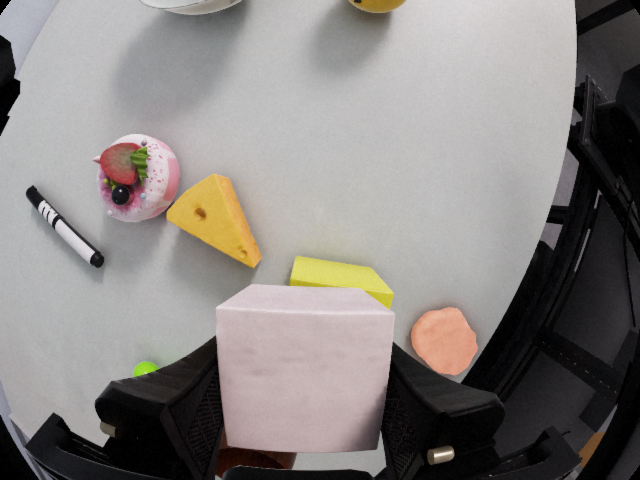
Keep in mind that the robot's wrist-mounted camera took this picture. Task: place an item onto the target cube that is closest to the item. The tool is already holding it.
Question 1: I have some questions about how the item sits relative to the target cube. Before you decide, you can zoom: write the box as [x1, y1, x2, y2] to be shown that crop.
[160, 200, 440, 480]
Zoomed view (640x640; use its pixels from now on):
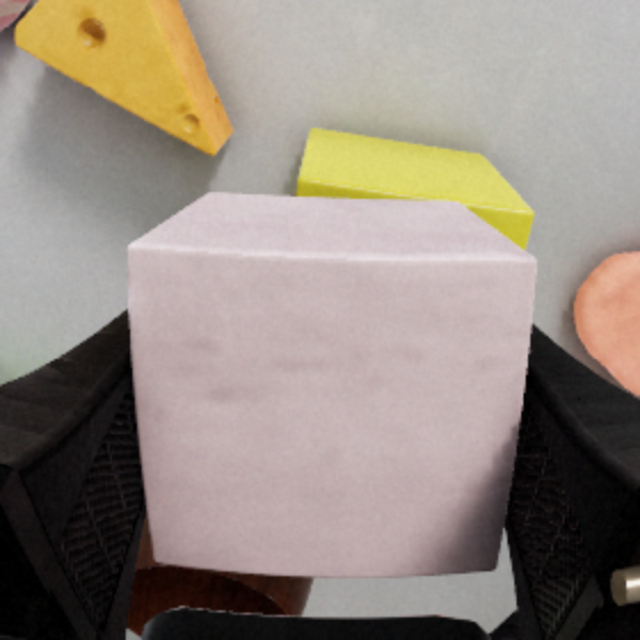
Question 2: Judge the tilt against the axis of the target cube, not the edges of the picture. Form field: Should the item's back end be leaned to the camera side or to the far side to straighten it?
The back end should be leaned 9.9° to the far side.
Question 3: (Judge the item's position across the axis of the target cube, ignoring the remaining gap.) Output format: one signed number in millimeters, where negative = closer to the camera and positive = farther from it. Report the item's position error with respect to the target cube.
-2.0
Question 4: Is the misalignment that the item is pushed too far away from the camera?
No
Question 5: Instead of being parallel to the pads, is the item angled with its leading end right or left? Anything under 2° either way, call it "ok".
ok
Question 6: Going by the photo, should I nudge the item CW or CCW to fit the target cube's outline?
Nudge it 7.3° CW.
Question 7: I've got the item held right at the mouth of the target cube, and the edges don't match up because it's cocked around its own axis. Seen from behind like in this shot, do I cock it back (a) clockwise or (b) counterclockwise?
a
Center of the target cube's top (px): (398, 304)
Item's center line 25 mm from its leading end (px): (328, 357)
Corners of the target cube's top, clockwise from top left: (297, 176), (537, 211), (482, 405), (267, 382)
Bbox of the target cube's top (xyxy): [267, 176, 537, 405]
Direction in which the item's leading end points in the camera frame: [-0.05, 0.03, 1.00]
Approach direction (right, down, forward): [-0.04, -0.14, 0.99]
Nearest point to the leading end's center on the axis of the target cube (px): (401, 319)
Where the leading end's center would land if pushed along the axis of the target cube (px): (330, 303)
